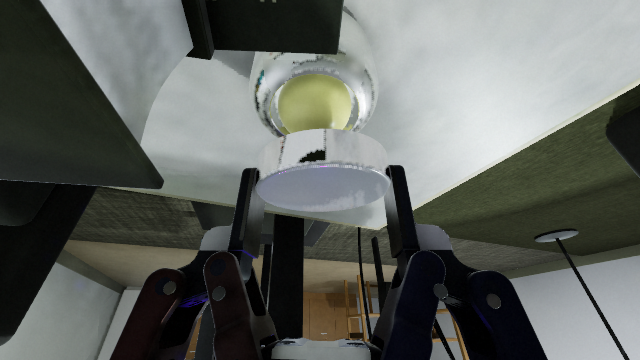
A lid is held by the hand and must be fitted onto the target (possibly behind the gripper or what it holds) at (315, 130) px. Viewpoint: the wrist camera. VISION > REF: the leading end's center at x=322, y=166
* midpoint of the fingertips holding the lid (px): x=323, y=167
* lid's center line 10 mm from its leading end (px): x=323, y=184
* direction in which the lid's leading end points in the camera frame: [-0.03, -0.92, 0.40]
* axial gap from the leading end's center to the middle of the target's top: 21.1 mm
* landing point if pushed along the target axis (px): x=321, y=135
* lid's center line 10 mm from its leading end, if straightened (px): x=323, y=183
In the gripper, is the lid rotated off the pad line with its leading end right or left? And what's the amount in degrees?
2.2° left
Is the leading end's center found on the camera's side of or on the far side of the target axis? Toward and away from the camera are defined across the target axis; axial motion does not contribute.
far side
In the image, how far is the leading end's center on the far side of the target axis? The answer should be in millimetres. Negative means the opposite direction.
3.6
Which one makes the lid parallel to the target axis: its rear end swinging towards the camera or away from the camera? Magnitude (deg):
9.2° towards
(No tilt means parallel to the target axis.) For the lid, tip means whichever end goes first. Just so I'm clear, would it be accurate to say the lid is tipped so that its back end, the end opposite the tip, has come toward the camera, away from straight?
No
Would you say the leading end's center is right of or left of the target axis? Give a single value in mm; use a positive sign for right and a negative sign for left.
3.3
